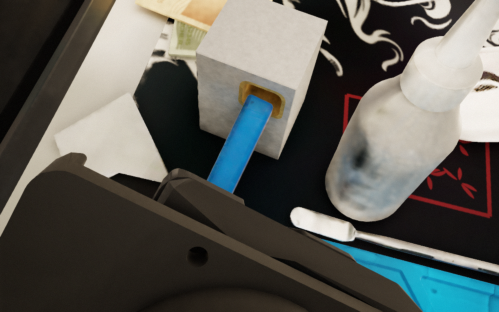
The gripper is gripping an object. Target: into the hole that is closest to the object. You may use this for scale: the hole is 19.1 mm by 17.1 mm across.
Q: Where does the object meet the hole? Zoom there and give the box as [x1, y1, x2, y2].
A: [220, 60, 350, 190]
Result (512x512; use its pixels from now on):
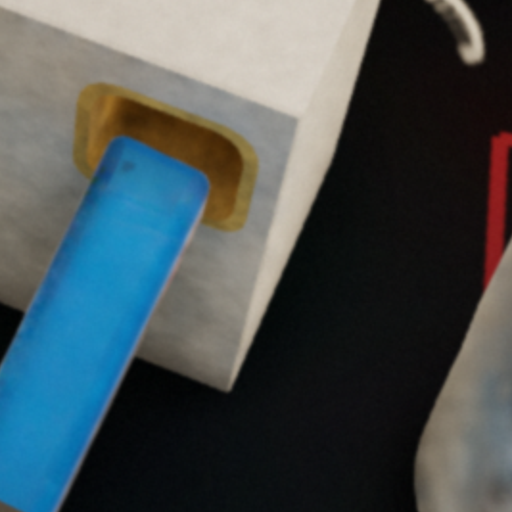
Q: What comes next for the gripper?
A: Tilt the object's back end 5° toward the camera, pivoting on its leading end. Turn it 4° counterclockwise, as seen from its back end. Then slide it straight in.
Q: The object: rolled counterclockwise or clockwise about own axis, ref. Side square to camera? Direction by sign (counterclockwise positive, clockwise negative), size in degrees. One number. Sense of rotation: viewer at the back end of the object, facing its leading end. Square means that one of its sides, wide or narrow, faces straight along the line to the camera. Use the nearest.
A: 6
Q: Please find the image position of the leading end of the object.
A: [161, 166]
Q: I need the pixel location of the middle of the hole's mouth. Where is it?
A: [163, 158]
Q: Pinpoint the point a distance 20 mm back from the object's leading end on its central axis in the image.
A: [93, 306]
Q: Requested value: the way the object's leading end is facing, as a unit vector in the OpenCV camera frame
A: [0.40, -0.84, 0.38]
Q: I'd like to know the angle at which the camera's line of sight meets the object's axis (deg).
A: 61
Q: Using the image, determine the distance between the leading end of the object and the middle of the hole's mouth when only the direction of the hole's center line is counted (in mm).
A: 1
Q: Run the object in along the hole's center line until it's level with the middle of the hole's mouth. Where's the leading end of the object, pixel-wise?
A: [165, 159]
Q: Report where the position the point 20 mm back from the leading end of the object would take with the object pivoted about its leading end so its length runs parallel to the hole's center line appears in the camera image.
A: [95, 299]
